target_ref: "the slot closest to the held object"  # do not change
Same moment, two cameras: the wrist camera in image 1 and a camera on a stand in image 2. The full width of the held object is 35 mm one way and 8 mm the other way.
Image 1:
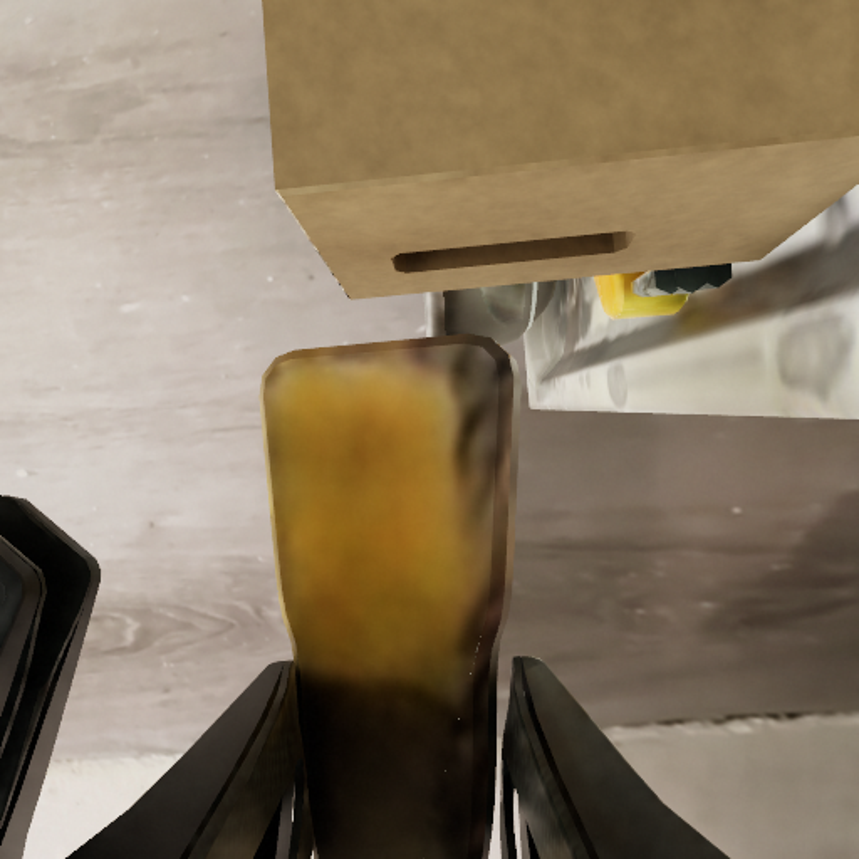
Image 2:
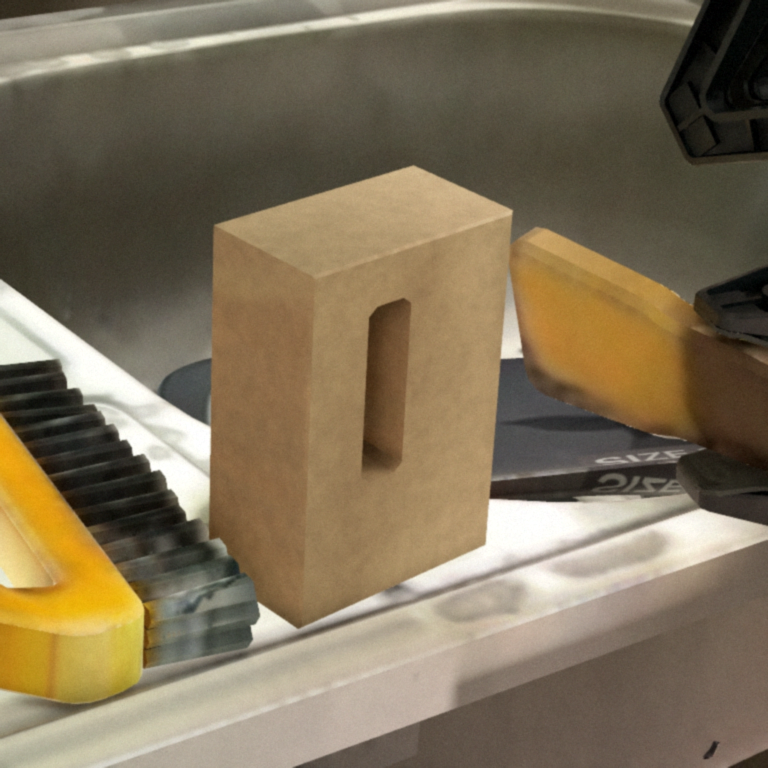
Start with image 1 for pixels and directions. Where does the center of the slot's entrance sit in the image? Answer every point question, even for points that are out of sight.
[511, 253]
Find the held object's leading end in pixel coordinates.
[383, 344]
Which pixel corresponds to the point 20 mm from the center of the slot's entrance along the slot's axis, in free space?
[522, 377]
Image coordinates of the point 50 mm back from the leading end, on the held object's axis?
[399, 732]
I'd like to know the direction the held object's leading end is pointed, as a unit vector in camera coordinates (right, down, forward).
[-0.04, -1.00, 0.07]
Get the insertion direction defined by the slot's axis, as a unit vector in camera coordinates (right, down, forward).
[-0.08, -0.99, 0.08]
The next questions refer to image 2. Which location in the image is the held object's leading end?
[525, 304]
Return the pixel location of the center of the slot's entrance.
[385, 391]
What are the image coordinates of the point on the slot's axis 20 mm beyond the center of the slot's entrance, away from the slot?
[458, 431]
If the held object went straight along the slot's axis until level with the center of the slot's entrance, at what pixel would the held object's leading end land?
[464, 274]
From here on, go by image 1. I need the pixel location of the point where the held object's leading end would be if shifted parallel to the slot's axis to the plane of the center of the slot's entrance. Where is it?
[374, 223]
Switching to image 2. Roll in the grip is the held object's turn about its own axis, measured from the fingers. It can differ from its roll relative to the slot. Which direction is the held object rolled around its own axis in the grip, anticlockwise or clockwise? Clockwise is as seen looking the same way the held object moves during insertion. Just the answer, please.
anticlockwise
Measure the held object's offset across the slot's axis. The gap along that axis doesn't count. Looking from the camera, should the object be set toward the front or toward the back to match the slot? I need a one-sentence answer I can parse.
It should be set toward the front.
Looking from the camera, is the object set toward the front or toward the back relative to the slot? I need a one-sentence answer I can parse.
It is set toward the back.
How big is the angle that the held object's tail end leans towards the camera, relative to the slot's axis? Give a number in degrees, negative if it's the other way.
1.2
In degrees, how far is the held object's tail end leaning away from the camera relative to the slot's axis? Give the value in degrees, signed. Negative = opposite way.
-1.2
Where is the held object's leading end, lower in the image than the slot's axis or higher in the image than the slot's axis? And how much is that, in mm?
higher, 27 mm
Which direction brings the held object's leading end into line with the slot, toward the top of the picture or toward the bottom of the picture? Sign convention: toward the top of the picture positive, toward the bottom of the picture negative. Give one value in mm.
-27
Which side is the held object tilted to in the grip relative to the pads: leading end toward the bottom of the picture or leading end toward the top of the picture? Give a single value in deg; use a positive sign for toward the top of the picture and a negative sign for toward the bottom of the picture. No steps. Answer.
1.3
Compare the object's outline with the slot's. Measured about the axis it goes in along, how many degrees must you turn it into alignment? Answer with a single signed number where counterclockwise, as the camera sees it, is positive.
-13.9 degrees
